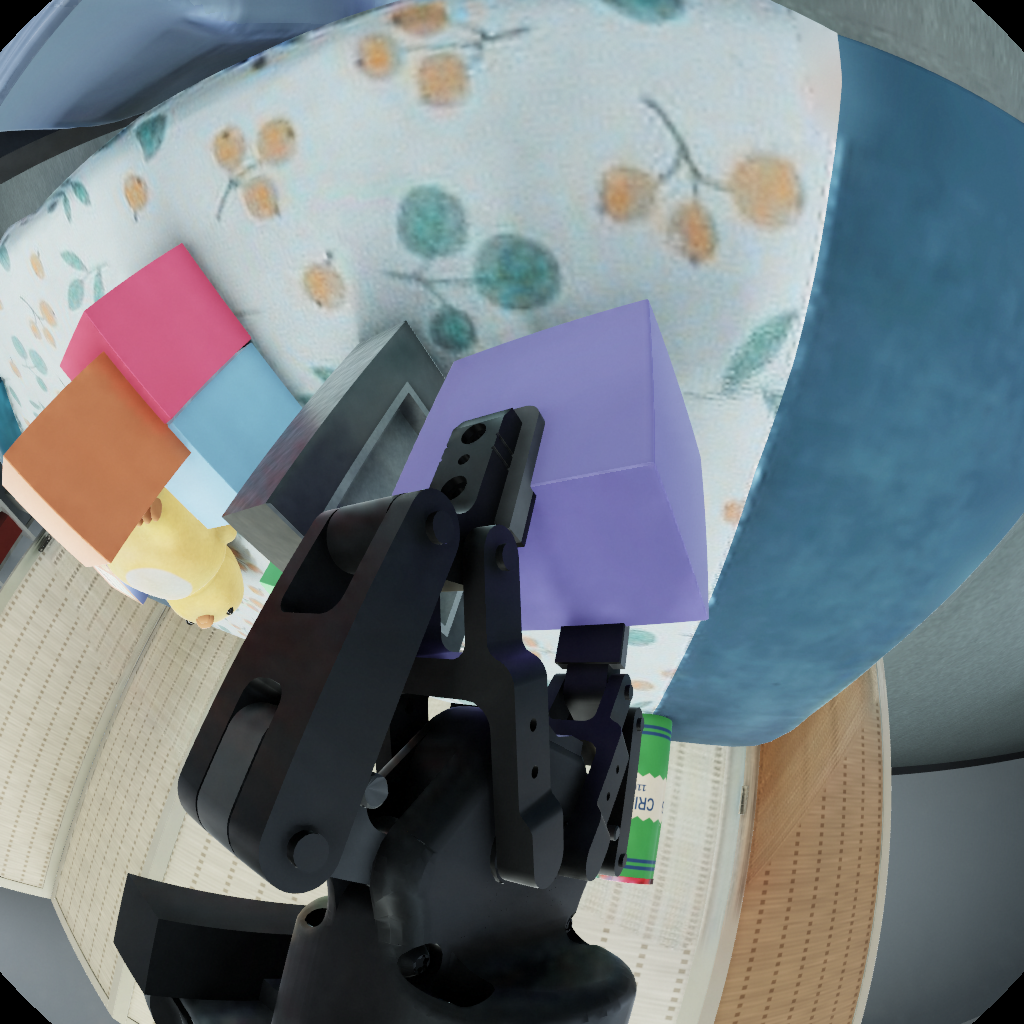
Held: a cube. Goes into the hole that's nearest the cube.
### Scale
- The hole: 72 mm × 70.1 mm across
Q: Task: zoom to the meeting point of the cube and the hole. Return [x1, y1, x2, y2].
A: [180, 280, 770, 870]
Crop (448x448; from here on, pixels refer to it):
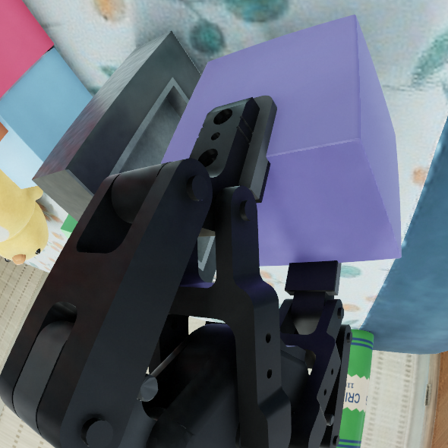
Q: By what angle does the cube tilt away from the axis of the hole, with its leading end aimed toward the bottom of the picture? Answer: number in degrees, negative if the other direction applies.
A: 1
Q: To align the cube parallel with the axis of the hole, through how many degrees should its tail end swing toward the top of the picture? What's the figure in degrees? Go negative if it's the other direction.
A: -1
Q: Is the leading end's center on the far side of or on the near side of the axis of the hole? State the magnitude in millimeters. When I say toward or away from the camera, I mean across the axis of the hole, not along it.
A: near side, 13.5 mm
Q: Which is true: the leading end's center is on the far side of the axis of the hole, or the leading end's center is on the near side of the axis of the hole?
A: near side
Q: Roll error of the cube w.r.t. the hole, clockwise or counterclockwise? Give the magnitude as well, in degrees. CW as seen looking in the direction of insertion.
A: counterclockwise, 4°
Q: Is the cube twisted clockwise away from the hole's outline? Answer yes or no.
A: No
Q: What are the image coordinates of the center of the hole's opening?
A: [186, 173]
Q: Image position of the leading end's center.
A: [228, 165]
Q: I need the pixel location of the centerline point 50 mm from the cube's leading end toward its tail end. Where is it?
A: [332, 145]
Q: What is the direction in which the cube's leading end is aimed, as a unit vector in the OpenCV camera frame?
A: [-0.86, 0.14, 0.48]
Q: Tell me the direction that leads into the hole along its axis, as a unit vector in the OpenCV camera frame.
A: [-0.86, 0.13, 0.49]
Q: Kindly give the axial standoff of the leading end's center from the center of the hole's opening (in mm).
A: 36.5 mm
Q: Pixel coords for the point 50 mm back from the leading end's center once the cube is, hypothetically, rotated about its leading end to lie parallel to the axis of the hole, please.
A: [332, 146]
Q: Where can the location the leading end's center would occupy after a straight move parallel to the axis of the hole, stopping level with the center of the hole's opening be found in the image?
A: [169, 175]
